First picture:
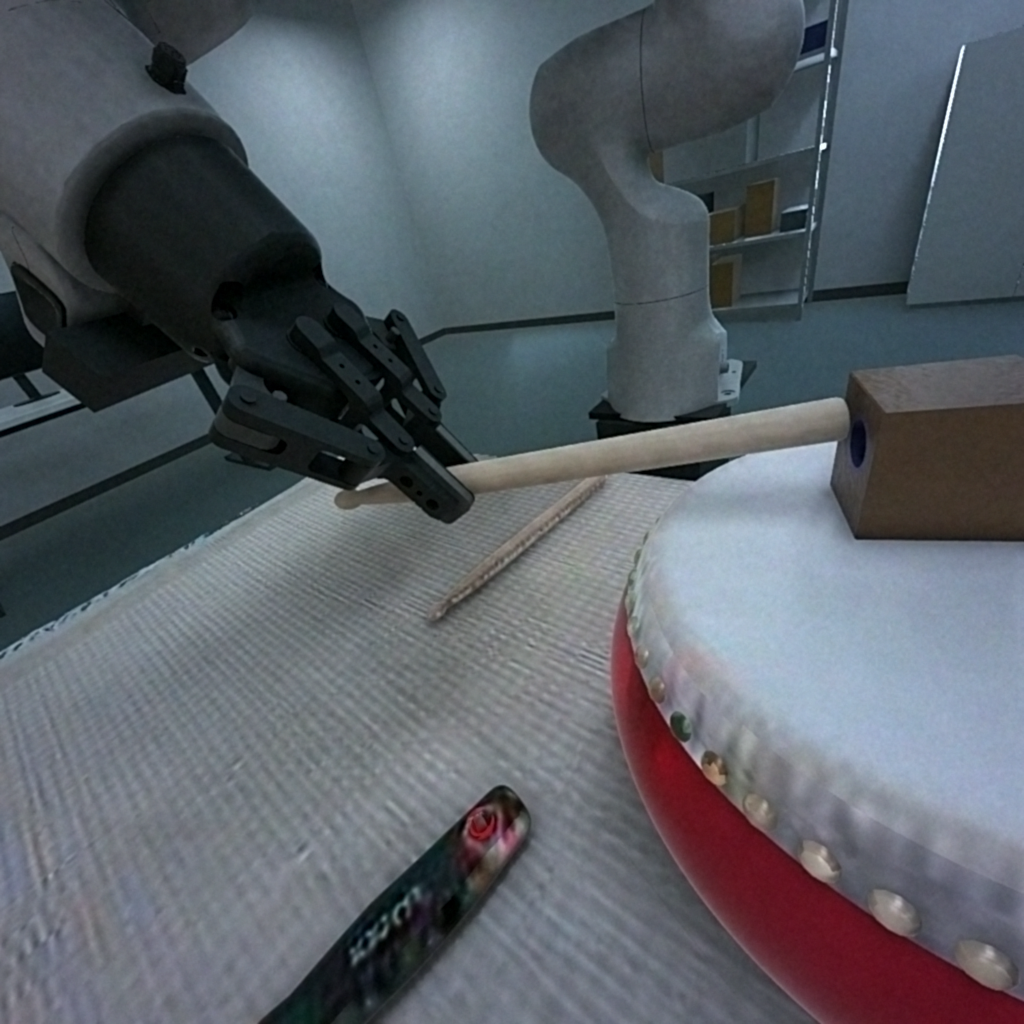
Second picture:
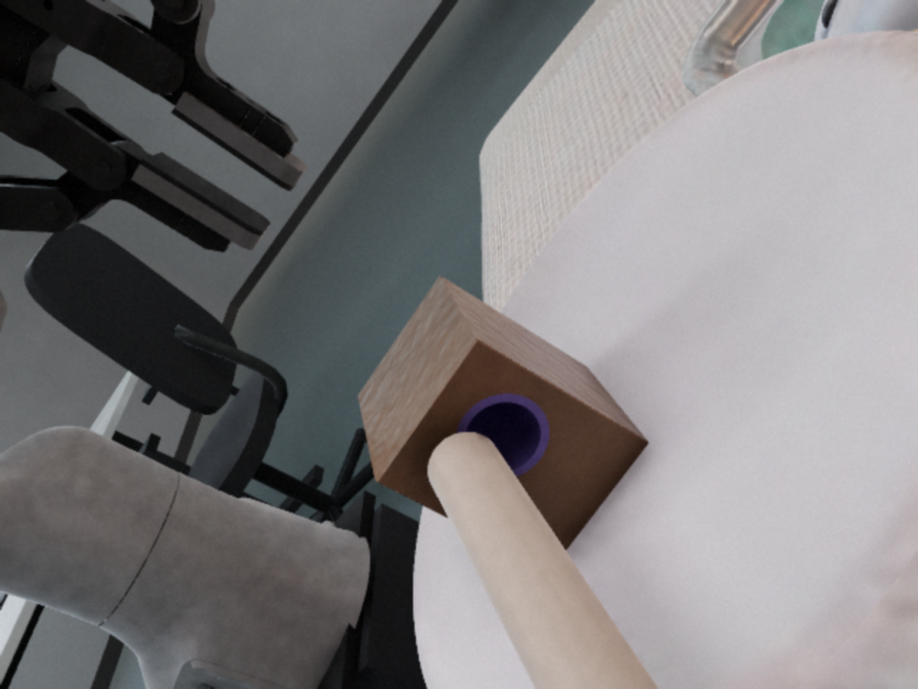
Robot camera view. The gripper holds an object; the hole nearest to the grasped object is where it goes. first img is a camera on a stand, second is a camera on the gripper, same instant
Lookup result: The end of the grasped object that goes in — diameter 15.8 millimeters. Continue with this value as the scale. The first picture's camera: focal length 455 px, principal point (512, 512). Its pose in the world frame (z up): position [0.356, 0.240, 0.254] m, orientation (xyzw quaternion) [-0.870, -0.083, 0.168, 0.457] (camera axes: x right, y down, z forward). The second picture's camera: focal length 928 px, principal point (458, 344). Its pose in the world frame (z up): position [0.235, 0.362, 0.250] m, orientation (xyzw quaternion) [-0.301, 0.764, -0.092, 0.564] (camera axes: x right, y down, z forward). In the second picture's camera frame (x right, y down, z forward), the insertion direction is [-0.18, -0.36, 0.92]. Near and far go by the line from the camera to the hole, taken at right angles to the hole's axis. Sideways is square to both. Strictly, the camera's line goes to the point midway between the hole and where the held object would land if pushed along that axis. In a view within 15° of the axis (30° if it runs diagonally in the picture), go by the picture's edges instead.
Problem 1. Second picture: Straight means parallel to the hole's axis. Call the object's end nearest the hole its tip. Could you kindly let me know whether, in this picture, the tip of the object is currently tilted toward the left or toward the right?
The tip is tilted toward the left.
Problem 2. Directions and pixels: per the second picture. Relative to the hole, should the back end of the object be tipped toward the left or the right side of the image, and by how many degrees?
Toward the left side, 5 degrees
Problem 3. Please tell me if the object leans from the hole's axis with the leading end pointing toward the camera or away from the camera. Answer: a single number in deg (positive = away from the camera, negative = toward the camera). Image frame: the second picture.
-4
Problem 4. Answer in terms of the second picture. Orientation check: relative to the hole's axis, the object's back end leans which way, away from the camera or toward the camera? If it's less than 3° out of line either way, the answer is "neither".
Away
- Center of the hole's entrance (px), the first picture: (857, 443)
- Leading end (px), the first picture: (844, 418)
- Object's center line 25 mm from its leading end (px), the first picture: (766, 430)
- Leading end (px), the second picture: (460, 460)
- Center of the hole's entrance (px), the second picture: (502, 437)
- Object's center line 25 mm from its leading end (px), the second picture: (498, 524)
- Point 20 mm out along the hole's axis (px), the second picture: (525, 483)
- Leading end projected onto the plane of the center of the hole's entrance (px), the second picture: (458, 454)
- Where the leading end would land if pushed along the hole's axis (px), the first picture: (854, 417)
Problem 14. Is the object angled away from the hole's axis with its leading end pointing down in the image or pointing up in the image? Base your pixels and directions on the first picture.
Up
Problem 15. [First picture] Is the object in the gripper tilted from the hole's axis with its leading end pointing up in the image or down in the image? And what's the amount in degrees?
6° up
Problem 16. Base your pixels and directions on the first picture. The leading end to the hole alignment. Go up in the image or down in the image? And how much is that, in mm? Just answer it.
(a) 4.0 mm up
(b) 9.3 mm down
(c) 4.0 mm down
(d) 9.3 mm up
b
